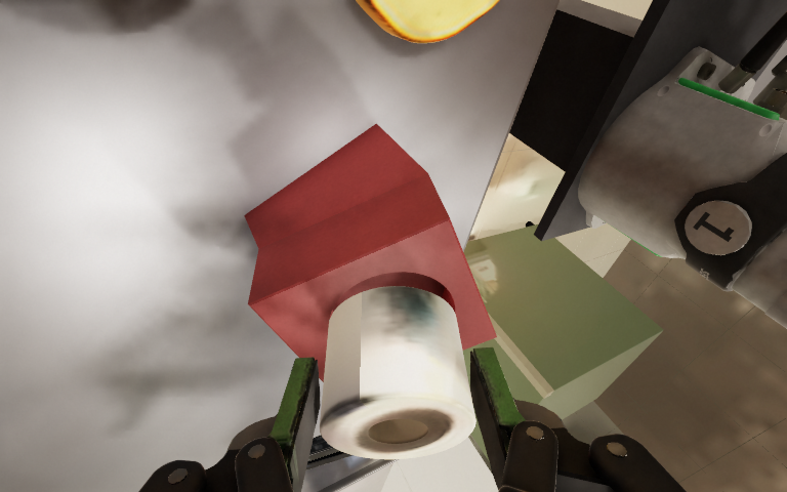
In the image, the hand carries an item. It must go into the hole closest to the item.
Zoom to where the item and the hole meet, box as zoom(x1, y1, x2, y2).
zoom(270, 180, 550, 460)
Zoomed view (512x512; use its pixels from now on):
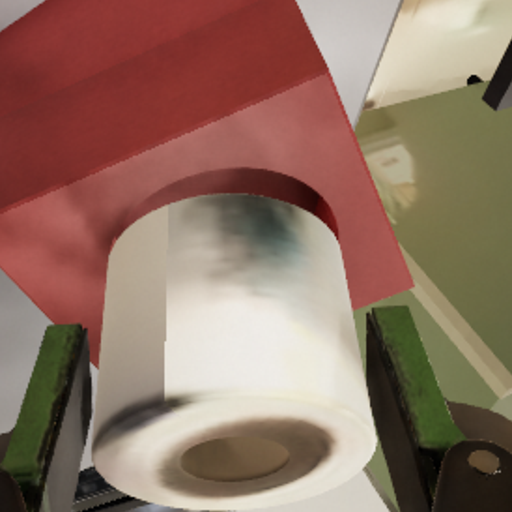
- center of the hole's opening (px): [225, 257]
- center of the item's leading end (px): [225, 267]
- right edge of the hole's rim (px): [338, 233]
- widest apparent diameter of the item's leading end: 232 px
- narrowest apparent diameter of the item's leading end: 138 px
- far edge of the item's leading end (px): [238, 328]
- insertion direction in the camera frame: [-0.15, -0.59, 0.79]
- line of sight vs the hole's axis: 48°
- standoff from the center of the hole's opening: 8.7 mm
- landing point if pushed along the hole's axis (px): [220, 242]
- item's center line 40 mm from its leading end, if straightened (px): [253, 413]
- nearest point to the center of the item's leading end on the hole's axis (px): [231, 282]
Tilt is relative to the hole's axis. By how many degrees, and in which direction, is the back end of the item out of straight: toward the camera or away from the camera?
6°, away from the camera
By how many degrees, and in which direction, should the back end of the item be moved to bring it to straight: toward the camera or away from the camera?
6°, toward the camera
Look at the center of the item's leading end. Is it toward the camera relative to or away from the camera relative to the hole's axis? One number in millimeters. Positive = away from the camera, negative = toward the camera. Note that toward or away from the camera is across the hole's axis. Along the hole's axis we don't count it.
-6.0
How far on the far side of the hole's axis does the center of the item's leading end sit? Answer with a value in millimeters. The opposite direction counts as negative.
-6.0
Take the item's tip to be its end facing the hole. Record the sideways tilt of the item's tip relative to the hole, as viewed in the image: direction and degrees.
Right, 7°
